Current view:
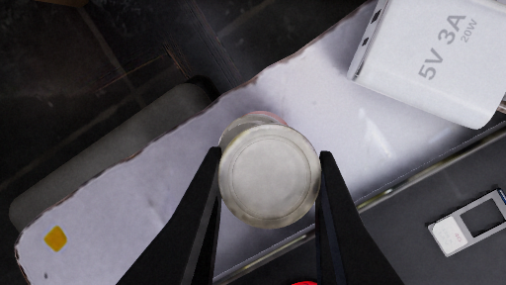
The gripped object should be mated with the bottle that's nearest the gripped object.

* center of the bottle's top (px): [251, 159]
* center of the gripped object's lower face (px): [269, 171]
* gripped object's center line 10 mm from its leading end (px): [269, 177]
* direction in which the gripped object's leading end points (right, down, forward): [0.06, -0.10, 0.99]
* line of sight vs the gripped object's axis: 9.9 degrees
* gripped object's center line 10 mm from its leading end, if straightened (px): [266, 179]
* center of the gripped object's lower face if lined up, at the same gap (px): [249, 161]
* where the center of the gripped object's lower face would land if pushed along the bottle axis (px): [270, 168]

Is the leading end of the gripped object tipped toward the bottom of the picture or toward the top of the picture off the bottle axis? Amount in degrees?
4.0 degrees down

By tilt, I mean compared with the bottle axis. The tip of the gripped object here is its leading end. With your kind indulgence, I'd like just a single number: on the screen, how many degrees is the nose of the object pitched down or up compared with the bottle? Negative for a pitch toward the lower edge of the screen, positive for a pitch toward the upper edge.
-4.0°

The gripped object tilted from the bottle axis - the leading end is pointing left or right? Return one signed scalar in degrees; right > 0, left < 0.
-3.7

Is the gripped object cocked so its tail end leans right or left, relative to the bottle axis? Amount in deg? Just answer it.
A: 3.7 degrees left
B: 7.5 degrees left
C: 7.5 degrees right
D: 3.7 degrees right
D

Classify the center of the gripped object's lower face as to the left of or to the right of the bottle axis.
right

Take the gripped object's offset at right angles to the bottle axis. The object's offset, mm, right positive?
6.6 mm

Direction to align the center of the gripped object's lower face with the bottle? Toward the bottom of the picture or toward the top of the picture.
up
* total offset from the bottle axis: 7.3 mm
